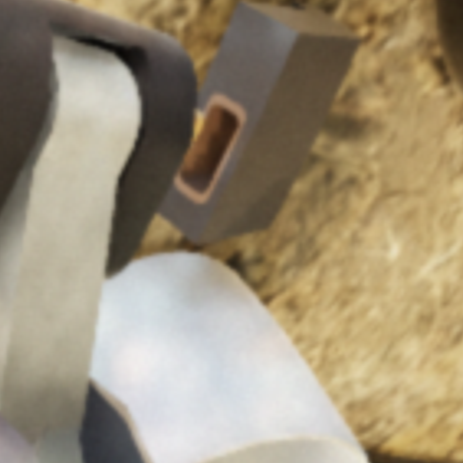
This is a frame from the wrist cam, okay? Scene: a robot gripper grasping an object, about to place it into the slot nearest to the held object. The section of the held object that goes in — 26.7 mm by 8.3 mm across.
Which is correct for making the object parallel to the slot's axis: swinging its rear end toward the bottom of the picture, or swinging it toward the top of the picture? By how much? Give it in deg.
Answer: down, 1°
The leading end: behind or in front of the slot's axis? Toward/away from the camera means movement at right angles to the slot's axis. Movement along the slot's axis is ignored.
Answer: behind
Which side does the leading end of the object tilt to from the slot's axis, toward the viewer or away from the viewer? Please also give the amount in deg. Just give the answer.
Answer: away, 6°
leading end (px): (184, 141)
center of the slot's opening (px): (208, 149)
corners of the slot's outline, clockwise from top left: (213, 99), (242, 118), (203, 197), (176, 177)
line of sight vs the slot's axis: 36°
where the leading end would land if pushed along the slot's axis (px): (202, 140)
